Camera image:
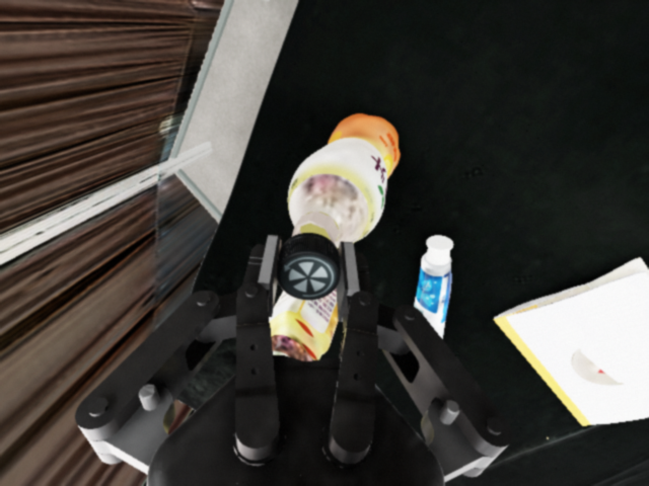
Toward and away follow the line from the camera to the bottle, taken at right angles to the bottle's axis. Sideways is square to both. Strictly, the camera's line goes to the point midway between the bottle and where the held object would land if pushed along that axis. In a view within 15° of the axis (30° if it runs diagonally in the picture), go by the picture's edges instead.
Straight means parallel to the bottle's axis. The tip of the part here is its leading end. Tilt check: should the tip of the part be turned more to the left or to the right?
right
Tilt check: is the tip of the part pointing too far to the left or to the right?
left
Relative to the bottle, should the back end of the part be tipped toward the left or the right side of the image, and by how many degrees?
Toward the left side, 15 degrees
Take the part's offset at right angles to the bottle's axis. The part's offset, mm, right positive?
3 mm
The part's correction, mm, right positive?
-3 mm
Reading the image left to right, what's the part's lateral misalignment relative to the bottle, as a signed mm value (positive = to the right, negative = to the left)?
+3 mm
